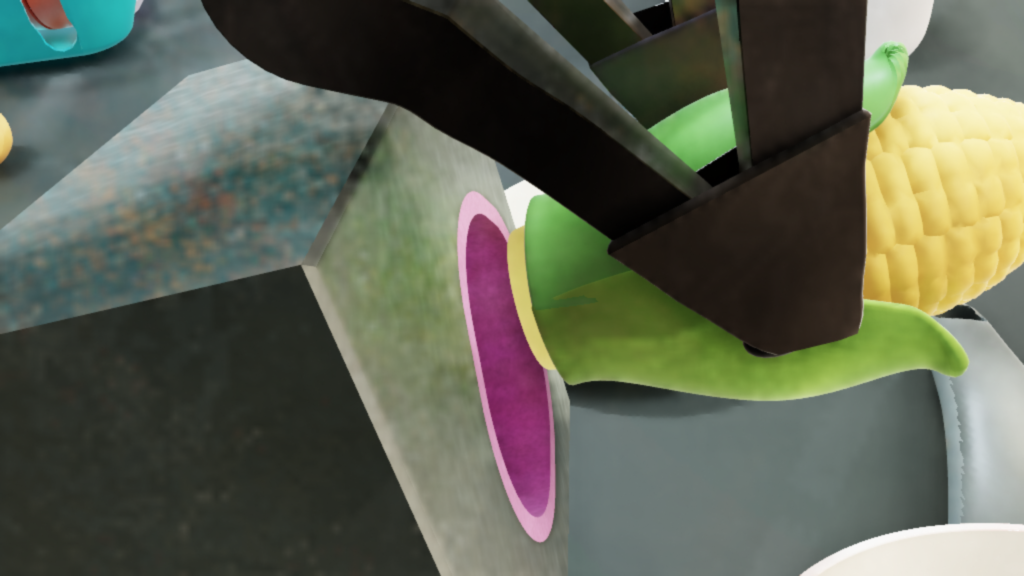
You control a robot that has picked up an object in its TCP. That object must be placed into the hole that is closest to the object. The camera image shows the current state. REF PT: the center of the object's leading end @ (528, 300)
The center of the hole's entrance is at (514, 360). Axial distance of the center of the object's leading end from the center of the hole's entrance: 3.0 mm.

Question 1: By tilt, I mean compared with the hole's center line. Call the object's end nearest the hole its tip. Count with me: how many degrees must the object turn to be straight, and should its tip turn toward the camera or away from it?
2 degrees, toward the camera.
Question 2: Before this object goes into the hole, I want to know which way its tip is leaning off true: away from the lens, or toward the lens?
Away from the lens
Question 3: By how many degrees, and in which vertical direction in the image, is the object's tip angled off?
2° down
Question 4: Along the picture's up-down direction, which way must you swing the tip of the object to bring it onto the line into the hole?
Upward
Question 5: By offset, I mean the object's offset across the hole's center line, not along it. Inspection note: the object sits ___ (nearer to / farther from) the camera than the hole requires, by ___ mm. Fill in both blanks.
Farther from, 5.5 mm
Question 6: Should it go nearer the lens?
Yes
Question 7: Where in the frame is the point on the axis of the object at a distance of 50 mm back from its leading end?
(859, 218)
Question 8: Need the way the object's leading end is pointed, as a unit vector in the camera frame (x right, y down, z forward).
[-0.95, 0.24, 0.22]
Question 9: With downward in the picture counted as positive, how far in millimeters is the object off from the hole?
-8.6 mm
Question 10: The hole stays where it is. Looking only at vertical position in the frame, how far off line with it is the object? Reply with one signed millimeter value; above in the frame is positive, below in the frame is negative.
+8.6 mm
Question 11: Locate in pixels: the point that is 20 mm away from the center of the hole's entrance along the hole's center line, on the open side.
(646, 334)
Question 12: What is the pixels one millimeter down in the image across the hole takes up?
6.7
